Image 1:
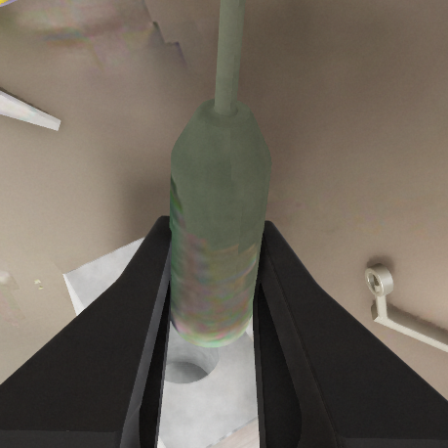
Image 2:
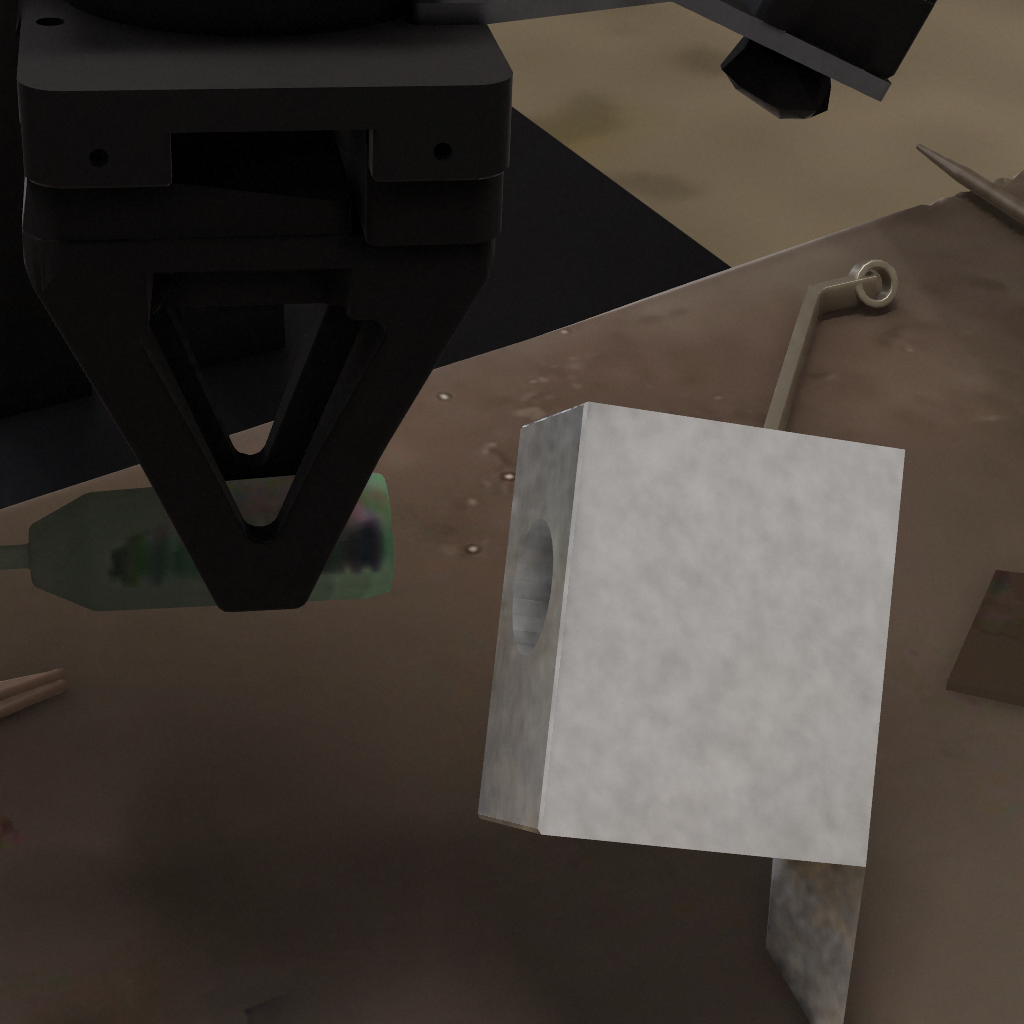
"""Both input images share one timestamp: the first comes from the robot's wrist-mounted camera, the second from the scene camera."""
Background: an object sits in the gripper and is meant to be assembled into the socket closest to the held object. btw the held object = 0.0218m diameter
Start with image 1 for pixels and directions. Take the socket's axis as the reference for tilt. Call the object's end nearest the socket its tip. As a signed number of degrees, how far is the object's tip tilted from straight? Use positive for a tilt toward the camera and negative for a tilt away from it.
+13°

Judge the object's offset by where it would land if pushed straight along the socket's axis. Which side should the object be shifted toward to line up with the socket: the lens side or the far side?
the far side

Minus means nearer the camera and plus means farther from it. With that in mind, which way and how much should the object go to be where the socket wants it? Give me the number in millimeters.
+2.7 mm

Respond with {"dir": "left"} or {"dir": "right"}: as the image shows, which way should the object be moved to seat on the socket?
{"dir": "left"}

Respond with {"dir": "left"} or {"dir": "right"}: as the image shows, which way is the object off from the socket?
{"dir": "right"}

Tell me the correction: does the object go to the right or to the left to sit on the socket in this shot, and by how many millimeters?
To the left, 7.2 millimeters
